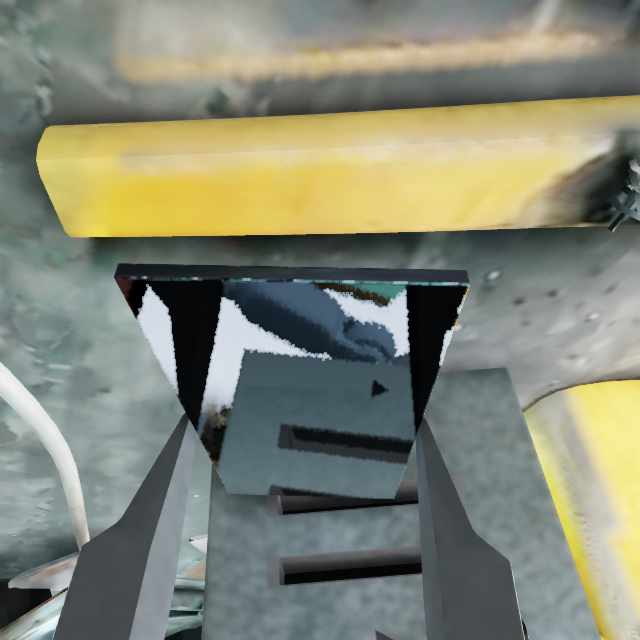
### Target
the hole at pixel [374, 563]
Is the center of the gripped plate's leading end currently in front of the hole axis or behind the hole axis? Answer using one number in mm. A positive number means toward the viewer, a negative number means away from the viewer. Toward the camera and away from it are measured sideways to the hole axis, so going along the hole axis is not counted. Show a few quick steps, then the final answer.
Leading end at [311, 492], hole at [374, 563]
Gap along the axis ≈ 6.0 mm
Pushed straight in, it lands at [312, 499]
Its miss has a component of 65.3 px away from the viewer
Scale that way ≈ 3.31 px/mm
Offset = 65.3 / 3.31 = 19.7 mm
Answer: -19.7

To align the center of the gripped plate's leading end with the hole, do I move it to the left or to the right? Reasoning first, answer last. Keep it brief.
Leading end at [311, 492], hole at [374, 563]
Gap along the axis ≈ 6.0 mm
Pushed straight in, it lands at [312, 499]
Its miss has a component of 59.6 px to the left
Scale that way ≈ 3.26 px/mm
Offset = 59.6 / 3.26 = 18.3 mm
Answer: Right

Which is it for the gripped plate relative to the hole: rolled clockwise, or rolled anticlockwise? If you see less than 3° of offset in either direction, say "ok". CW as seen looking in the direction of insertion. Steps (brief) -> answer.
Across its leading end, its midline runs from [230, 489] to [393, 494]
Matched to the hole, that would run from [229, 498] to [392, 485]
So it's rolled about 6° clockwise
Answer: Clockwise

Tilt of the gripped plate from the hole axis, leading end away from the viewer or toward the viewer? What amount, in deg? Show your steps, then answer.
If it were straight, the gripped plate would be seen about 22° from end-on
It's seen about 16° from end-on
Its tail end leans 22 - 16 = 6° toward the viewer, so its leading end points away from the viewer
Answer: Away, 6°

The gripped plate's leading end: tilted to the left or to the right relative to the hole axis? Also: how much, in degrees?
Left, 1°

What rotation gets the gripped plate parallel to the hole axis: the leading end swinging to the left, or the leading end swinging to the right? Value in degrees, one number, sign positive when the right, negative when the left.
1
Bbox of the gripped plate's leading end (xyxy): [229, 484, 393, 499]
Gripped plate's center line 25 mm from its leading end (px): [308, 465]
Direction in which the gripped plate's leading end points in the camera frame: [0.01, 0.55, 0.83]
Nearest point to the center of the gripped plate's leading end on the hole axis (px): [374, 557]
